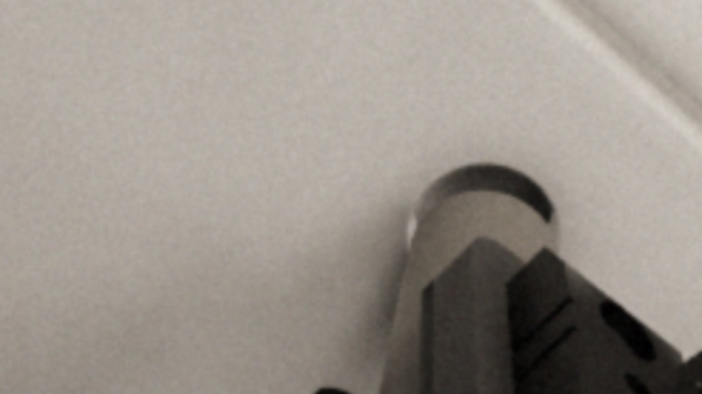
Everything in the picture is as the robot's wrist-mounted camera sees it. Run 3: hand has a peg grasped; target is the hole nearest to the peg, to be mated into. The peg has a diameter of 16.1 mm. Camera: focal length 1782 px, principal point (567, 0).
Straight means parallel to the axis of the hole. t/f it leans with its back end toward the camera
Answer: false
